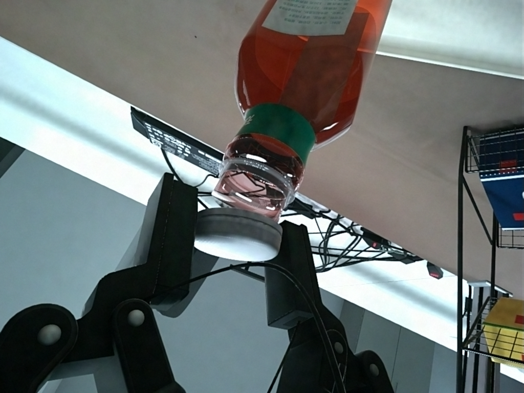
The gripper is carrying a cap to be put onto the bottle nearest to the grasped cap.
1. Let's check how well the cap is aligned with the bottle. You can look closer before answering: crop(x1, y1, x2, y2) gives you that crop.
crop(150, 130, 310, 290)
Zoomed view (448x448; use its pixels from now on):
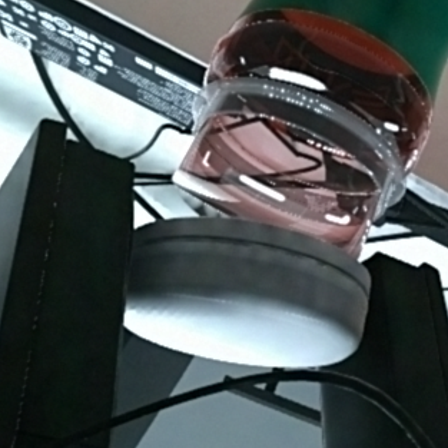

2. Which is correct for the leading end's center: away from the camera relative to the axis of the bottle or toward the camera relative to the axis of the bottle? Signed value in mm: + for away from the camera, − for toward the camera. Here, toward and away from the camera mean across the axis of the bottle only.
-6.5

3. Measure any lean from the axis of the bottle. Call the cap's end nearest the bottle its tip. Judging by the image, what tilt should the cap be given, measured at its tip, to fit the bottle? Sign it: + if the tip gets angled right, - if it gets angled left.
14°
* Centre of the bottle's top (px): (265, 219)
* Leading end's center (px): (247, 265)
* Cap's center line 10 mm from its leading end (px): (237, 325)
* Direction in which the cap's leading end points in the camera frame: [0.13, -0.90, 0.42]
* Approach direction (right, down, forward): [0.36, -0.84, 0.40]
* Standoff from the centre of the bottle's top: 11.0 mm
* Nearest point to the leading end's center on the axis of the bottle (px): (240, 275)
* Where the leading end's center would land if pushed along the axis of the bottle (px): (273, 208)
